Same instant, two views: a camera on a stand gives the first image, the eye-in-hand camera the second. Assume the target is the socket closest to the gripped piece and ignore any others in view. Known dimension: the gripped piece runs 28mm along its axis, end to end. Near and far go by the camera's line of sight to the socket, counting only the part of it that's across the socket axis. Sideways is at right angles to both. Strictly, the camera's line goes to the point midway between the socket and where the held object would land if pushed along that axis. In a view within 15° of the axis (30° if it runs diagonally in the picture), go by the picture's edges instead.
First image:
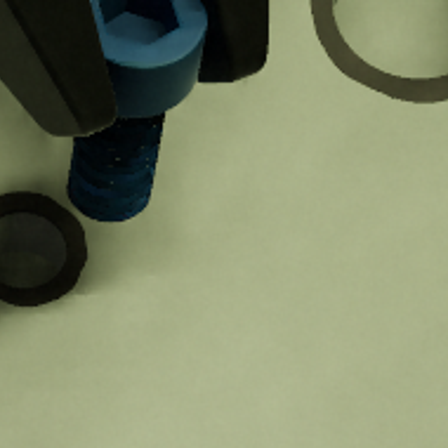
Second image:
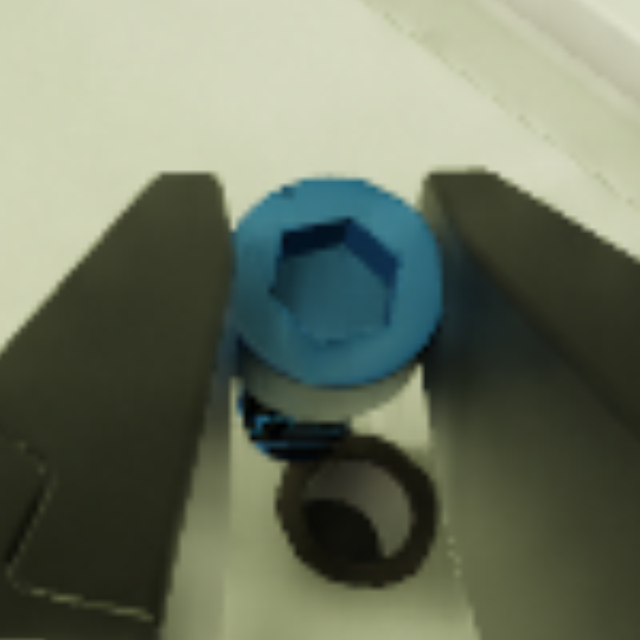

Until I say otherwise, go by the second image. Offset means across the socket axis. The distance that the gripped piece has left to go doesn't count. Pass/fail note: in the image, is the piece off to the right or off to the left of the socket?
Off to the left
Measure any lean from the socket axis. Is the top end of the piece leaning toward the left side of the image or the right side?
Left side
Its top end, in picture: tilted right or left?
left
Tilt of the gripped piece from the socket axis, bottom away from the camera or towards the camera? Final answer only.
Away
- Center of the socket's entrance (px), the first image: x=23, y=248
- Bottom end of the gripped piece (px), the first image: x=108, y=191
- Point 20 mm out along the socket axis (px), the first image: x=28, y=158
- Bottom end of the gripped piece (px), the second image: x=295, y=407
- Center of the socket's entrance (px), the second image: x=358, y=509
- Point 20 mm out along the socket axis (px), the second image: x=429, y=410
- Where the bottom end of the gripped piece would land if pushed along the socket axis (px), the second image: x=261, y=467
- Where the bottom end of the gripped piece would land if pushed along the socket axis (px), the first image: x=103, y=245
